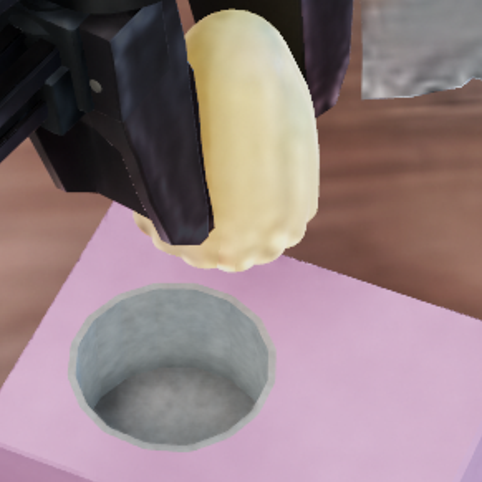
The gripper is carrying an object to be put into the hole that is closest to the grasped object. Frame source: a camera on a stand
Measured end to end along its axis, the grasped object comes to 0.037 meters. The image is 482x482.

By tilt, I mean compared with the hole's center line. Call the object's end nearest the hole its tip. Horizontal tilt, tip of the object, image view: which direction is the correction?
Right

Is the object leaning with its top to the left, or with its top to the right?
Top to the right

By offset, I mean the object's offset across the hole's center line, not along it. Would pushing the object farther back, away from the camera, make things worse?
Yes

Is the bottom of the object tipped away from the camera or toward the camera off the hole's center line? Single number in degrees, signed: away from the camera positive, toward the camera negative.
+3.0

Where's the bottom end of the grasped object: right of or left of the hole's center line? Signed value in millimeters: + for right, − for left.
+8.8

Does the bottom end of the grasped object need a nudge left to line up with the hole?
Yes
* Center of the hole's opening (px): (171,365)
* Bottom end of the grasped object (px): (220,194)
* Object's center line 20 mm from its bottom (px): (229,113)
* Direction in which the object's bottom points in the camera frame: [-0.01, 0.50, 0.86]
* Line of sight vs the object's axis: 37.7°
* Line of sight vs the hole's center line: 36.7°
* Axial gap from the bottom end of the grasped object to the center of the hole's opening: 28.5 mm
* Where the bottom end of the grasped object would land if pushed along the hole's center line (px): (222,305)
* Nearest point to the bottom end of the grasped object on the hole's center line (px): (167,256)
